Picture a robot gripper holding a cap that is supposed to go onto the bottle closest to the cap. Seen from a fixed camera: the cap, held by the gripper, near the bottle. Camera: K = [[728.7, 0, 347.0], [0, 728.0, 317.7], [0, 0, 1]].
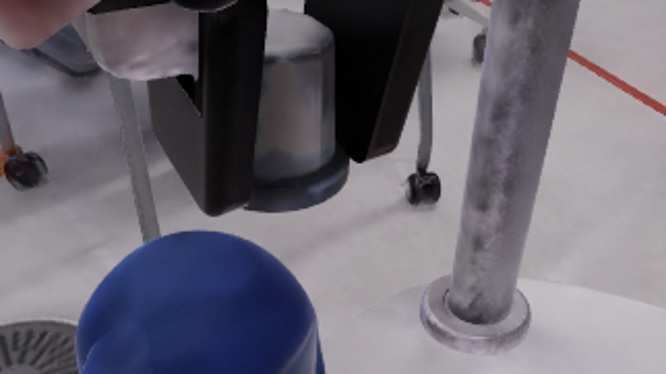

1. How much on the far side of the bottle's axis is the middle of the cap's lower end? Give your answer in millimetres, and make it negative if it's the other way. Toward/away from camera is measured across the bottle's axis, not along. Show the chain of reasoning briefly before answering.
Leading end at [272, 170], bottle at [191, 263]
Gap along the axis ≈ 22.8 mm
Pushed straight on, it lands at [274, 277]
Its miss has a component of 18.9 px to the near side
Scale that way ≈ 3.1 px/mm
Offset = 18.9 / 3.1 = 6.1 mm
Answer: -6.1
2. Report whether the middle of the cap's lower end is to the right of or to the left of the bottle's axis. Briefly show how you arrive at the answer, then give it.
Leading end at [272, 170], bottle at [191, 263]
Gap along the axis ≈ 22.8 mm
Pushed straight on, it lands at [274, 277]
Its miss has a component of 82.3 px right
Scale that way ≈ 5.27 px/mm
Offset = 82.3 / 5.27 = 15.6 mm
Answer: right
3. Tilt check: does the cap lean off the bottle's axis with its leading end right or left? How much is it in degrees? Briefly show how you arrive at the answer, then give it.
Leading end at [272, 170]
20 mm back along its center line: [270, 56]
If it were straight, that would be at [269, 54]
The difference has a component of 0.8 px right
At about 6.58 px/mm, that's 0.8 / 6.58 = 0.1 mm
Its top leans asin(0.1 / 20) = 0° that way
Answer: 0 deg
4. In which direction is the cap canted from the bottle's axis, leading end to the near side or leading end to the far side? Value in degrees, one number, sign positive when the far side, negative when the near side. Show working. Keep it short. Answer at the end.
If it were straight, the cap would be seen about 61° from end-on
It's seen about 59° from end-on
Its top leans 61 - 59 = 2° to the near side, so its leading end points to the far side
Answer: +2
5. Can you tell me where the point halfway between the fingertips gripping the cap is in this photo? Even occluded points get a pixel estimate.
[274, 145]
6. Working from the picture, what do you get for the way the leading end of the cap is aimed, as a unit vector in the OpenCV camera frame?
[-0.06, 0.74, 0.68]
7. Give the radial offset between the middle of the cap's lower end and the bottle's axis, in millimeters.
16.8 mm
